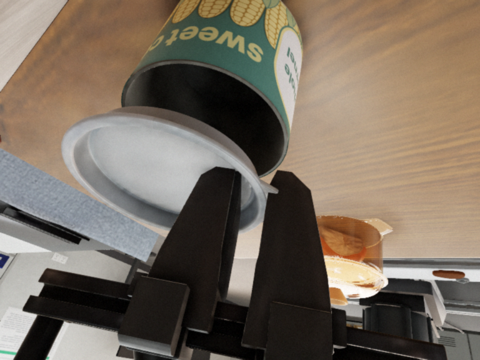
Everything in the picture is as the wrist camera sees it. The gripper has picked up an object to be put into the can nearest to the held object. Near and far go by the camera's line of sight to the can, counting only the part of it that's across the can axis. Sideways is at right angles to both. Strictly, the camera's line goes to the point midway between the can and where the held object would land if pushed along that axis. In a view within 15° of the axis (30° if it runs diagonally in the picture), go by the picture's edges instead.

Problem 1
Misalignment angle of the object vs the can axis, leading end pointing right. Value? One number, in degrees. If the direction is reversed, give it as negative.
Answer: -1
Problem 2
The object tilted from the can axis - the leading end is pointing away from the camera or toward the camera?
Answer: Away
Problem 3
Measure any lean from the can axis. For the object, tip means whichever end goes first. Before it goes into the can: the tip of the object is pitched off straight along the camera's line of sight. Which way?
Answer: Away from the lens
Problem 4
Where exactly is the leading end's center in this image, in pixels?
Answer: (175, 173)
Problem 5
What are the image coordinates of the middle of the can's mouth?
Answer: (204, 135)
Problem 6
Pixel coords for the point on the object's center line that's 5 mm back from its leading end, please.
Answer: (170, 185)
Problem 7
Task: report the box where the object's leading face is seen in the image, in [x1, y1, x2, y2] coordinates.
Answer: [88, 105, 259, 215]
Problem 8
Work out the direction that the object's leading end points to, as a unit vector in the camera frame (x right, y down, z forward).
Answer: [0.19, -0.81, 0.56]
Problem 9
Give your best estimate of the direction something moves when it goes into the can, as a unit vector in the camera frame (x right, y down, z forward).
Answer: [0.22, -0.83, 0.52]
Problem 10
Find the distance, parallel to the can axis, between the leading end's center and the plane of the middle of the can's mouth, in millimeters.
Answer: 20 mm
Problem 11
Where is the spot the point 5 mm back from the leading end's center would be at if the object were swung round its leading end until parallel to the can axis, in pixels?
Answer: (170, 185)
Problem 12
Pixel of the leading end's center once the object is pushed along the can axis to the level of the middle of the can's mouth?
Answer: (193, 130)
